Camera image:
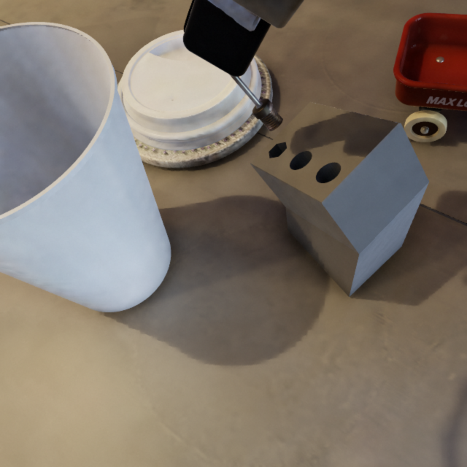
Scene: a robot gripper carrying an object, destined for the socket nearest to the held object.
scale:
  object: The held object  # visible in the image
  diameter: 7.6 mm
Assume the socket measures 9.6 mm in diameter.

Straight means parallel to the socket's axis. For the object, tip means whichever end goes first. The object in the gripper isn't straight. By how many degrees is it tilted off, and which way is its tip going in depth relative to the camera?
4°, tip toward the camera
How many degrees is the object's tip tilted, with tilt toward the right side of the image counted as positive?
4°
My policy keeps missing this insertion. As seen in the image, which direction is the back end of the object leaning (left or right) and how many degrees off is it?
Left, 4 degrees
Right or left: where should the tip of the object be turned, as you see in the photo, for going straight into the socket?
left
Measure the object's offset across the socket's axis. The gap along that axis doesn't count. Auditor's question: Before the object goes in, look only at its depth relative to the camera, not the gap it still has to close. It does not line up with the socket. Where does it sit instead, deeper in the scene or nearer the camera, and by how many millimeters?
Deeper in the scene, 5.0 mm
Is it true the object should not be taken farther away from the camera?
Yes
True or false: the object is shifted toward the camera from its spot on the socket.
False
